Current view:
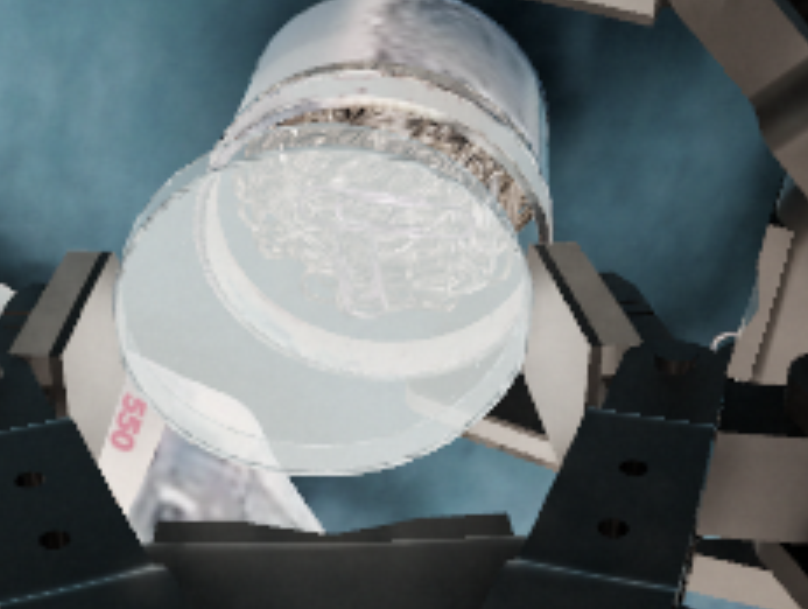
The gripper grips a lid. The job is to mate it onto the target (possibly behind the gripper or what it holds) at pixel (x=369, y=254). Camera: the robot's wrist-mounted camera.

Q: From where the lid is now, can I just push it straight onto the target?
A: No. Tilt the lid's back end 10° left and 6° away from the camera, pivoting on its leading end. Move the lid 0.0053 m right and 0.0017 m towards the camera. Then slide it straight on.
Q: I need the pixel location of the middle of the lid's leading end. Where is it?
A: (322, 303)
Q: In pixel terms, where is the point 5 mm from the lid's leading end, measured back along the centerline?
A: (323, 324)
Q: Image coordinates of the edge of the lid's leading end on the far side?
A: (294, 444)
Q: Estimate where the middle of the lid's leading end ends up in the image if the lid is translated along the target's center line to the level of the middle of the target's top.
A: (335, 254)
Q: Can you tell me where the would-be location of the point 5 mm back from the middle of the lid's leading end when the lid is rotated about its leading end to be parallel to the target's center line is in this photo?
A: (316, 325)
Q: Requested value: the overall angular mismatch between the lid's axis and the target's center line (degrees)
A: 11
